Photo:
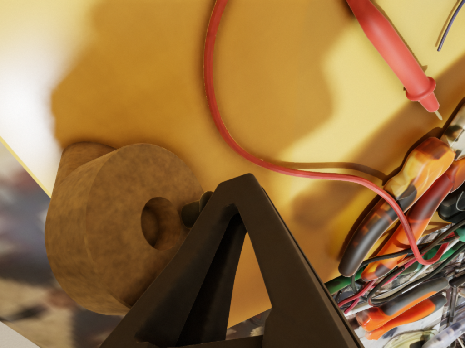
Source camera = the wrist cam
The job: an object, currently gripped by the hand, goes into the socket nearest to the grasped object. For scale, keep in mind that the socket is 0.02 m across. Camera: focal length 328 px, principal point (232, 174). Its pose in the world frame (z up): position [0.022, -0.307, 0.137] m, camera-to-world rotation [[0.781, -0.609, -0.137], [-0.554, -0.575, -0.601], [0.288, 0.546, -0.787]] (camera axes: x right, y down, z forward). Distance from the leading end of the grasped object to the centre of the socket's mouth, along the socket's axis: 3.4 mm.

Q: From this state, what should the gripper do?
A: Swing the object's tail end 6° nearer to the camera, pivoting on its leading end. Move the object 11 mm nearer to the camera. Then slide it straight in.

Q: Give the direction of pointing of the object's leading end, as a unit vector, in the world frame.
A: [-0.88, 0.08, -0.46]

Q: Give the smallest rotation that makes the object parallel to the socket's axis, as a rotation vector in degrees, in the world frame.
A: [-2, -3, 4]

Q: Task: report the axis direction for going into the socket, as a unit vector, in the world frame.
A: [-0.86, 0.00, -0.52]

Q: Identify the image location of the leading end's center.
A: (188, 216)

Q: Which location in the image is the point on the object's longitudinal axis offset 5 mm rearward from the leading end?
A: (198, 214)

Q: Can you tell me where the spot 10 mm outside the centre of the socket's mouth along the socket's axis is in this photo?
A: (181, 218)

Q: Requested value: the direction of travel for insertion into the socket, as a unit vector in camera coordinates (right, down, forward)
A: [-0.82, 0.24, 0.52]

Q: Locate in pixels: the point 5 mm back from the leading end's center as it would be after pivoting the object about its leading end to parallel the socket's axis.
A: (198, 214)

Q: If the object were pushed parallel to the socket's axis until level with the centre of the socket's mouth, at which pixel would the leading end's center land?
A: (182, 218)
